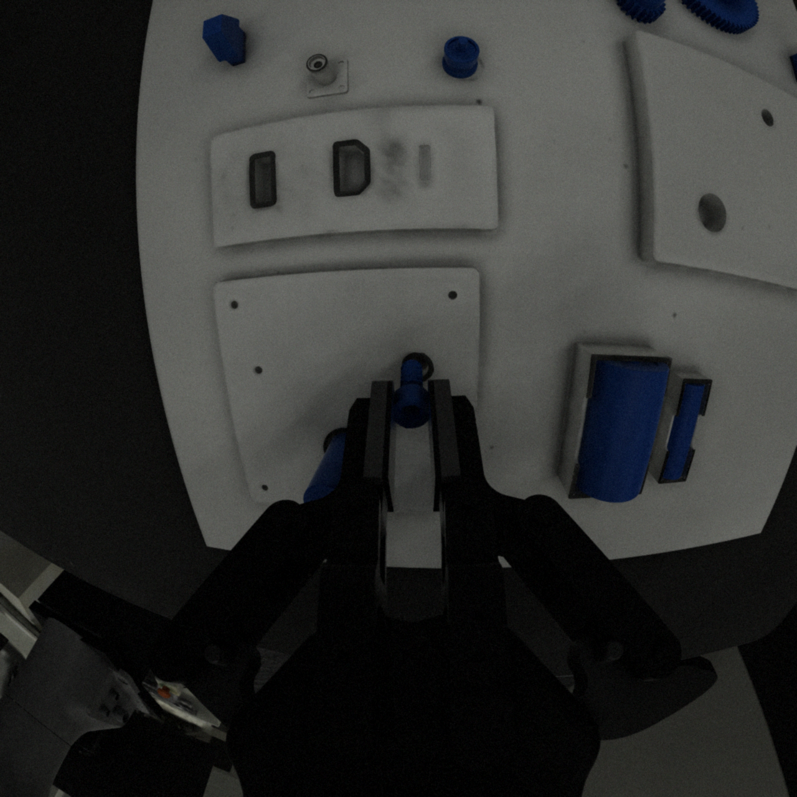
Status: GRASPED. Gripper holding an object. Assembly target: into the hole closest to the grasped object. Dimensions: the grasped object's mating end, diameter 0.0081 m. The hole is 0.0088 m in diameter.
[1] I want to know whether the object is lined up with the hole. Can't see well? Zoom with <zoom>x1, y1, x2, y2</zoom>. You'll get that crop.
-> <zoom>360, 320, 460, 420</zoom>
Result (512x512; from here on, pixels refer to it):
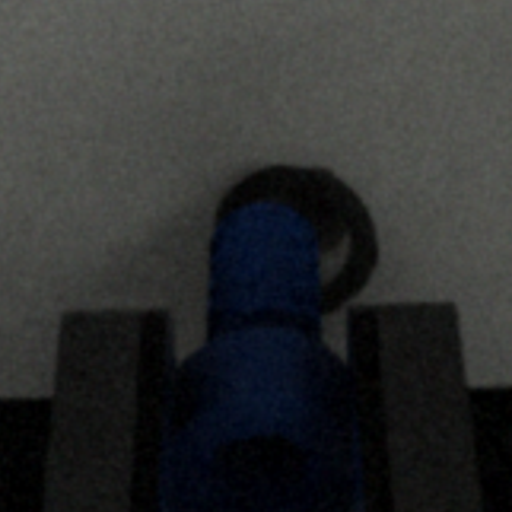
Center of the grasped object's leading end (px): x=264, y=244
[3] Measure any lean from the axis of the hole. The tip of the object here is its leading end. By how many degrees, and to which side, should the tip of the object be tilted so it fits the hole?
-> 6° to the right
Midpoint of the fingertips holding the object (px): x=264, y=482
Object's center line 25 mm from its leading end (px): x=267, y=445
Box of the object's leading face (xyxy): [209, 197, 318, 291]
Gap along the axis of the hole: 7.5 mm
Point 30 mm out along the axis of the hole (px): x=274, y=376
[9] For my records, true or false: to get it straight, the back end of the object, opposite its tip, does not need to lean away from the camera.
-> True
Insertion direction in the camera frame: [0.09, -0.36, 0.93]
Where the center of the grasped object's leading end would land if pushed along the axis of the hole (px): x=269, y=217
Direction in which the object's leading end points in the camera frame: [0.02, -0.58, 0.82]
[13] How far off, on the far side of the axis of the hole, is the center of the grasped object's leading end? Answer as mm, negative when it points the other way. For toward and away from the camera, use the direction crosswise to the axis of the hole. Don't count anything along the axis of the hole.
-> -1.8
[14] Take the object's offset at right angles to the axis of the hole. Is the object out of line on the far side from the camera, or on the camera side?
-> On the camera side, 1.8 mm.
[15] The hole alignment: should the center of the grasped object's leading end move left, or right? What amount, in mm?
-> Right, 2.2 mm
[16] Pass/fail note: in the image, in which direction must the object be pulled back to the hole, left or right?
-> Right
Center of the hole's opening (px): x=293, y=243
